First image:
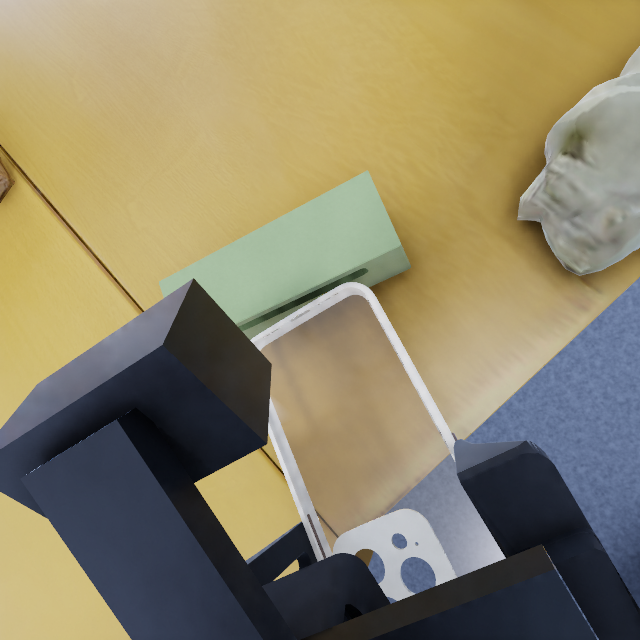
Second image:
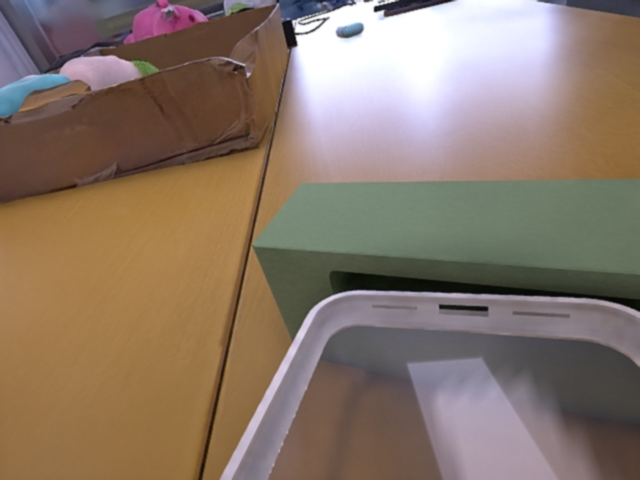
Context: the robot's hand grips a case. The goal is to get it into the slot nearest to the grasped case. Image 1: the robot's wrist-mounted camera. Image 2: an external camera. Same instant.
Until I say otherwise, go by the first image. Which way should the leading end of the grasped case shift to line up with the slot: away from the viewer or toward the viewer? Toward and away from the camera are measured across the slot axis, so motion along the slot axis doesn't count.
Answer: Away
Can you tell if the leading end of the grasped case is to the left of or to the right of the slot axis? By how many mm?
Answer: Left, 1.8 mm
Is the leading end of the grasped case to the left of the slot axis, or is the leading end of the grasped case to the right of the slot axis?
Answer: Left
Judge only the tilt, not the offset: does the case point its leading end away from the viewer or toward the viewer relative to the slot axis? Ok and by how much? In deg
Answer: Away, 11 degrees
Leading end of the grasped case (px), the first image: (298, 312)
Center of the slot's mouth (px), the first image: (297, 302)
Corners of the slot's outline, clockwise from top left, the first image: (227, 331), (364, 267), (370, 272), (240, 332)
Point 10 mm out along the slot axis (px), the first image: (304, 320)
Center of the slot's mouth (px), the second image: (466, 301)
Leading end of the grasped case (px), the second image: (462, 305)
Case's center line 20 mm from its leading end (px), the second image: (462, 363)
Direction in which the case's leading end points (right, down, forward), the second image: [0.30, -0.47, 0.83]
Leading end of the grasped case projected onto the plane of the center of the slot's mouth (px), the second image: (464, 288)
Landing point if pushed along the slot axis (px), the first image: (293, 301)
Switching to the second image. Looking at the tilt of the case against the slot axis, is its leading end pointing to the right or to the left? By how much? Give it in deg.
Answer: Left, 5 degrees
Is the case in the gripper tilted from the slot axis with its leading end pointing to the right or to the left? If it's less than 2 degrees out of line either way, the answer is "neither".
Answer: Left
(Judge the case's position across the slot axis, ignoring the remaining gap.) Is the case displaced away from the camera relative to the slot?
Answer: No
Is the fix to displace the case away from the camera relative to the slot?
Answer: Yes
